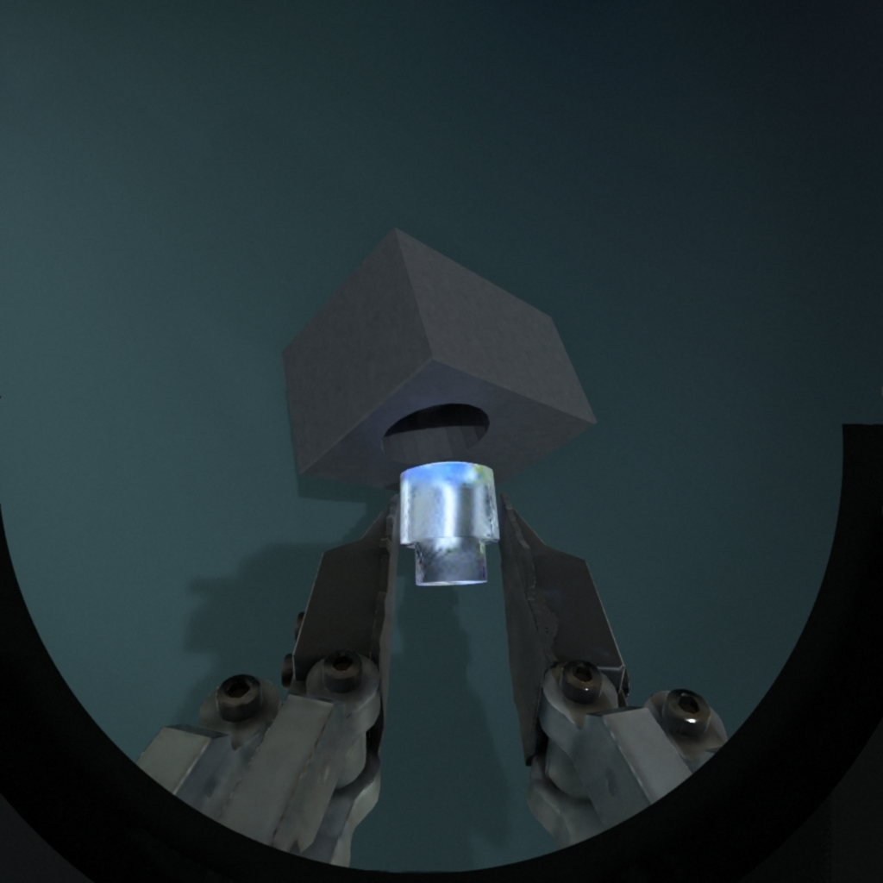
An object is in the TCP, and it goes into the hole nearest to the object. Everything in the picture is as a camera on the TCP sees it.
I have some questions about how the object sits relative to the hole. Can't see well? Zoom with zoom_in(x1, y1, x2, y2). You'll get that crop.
zoom_in(250, 320, 570, 640)
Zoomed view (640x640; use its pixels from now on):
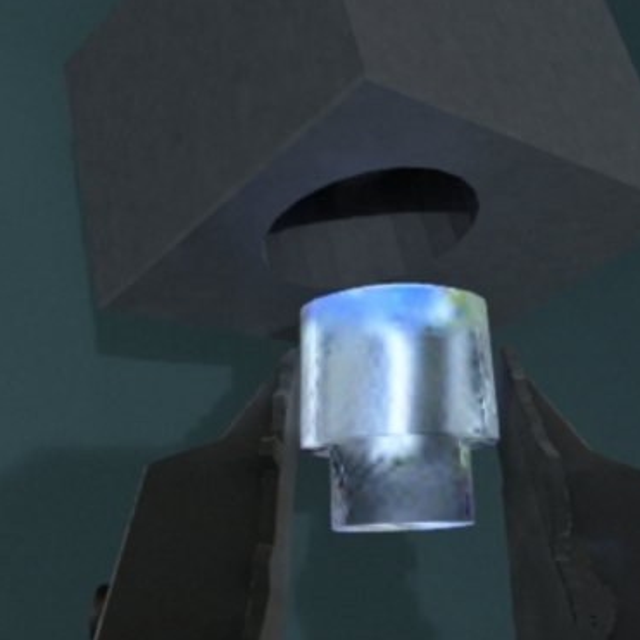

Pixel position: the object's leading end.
[392, 301]

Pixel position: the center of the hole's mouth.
[371, 231]

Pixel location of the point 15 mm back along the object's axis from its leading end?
[398, 428]

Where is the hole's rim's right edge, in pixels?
[479, 201]

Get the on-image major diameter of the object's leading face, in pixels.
186

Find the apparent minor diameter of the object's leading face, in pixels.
44

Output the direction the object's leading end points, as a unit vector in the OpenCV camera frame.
[-0.05, -0.96, 0.28]

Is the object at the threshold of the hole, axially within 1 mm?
no

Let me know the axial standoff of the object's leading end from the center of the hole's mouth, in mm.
11.0

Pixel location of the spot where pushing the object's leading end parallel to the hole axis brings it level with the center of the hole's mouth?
[370, 223]

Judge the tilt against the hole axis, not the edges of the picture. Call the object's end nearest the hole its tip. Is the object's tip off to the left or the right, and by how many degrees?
The right, 12.4°

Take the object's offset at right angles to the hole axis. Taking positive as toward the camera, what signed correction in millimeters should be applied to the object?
-2.1 mm

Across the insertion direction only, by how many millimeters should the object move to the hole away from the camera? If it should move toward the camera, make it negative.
+2.1 mm

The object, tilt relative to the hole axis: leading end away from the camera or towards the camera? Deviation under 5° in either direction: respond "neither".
towards

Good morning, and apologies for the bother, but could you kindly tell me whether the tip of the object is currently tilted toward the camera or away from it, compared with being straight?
Toward
